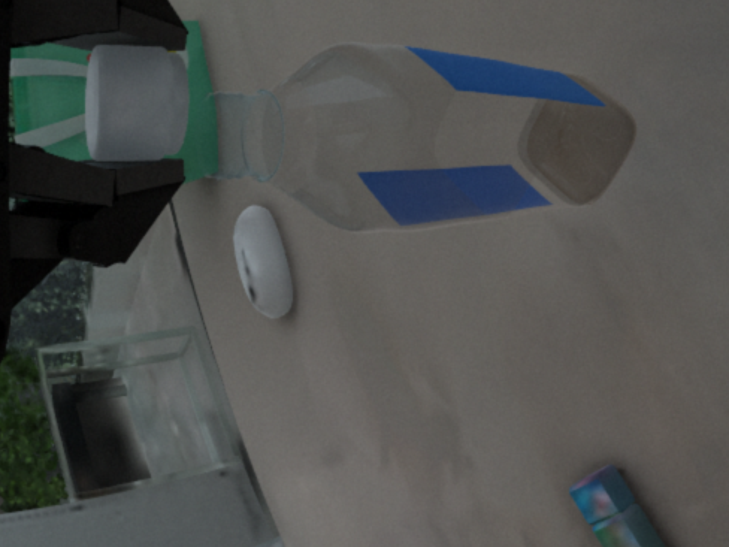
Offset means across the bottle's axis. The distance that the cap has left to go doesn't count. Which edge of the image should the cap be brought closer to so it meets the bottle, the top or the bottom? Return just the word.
bottom
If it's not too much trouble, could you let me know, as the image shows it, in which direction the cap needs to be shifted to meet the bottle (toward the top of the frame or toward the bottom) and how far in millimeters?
Toward the bottom of the frame, 9.2 mm
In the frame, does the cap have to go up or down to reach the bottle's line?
It has to go down in the frame.
